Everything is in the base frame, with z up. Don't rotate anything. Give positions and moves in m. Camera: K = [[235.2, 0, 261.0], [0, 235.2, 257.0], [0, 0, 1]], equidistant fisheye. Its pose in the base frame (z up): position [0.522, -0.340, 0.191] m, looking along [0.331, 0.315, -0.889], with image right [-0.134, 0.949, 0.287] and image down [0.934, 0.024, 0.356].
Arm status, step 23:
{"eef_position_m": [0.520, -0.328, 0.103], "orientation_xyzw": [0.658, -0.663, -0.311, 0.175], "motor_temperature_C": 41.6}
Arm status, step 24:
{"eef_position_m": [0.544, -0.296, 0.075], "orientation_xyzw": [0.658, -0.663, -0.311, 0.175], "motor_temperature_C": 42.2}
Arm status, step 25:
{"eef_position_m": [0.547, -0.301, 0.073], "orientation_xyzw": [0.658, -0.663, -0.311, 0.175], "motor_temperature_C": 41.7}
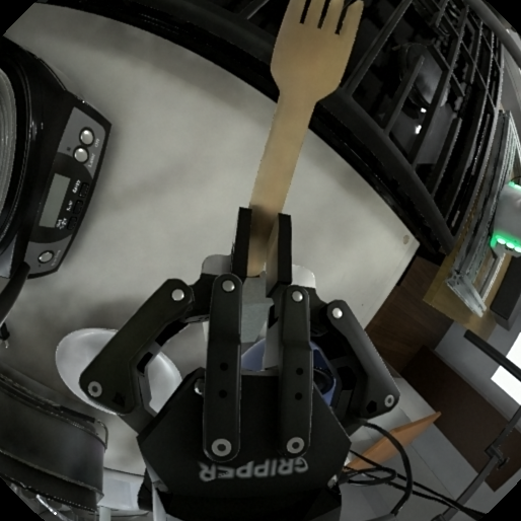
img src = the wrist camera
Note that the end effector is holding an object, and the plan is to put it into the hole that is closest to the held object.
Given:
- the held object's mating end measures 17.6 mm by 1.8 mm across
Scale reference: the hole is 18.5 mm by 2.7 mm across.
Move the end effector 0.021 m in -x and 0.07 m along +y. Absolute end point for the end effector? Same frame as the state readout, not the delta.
[0.526, -0.231, 0.073]

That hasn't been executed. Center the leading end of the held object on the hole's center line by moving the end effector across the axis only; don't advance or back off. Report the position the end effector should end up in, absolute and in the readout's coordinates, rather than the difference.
[0.547, -0.301, 0.073]

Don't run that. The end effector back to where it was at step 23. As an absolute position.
[0.520, -0.328, 0.103]
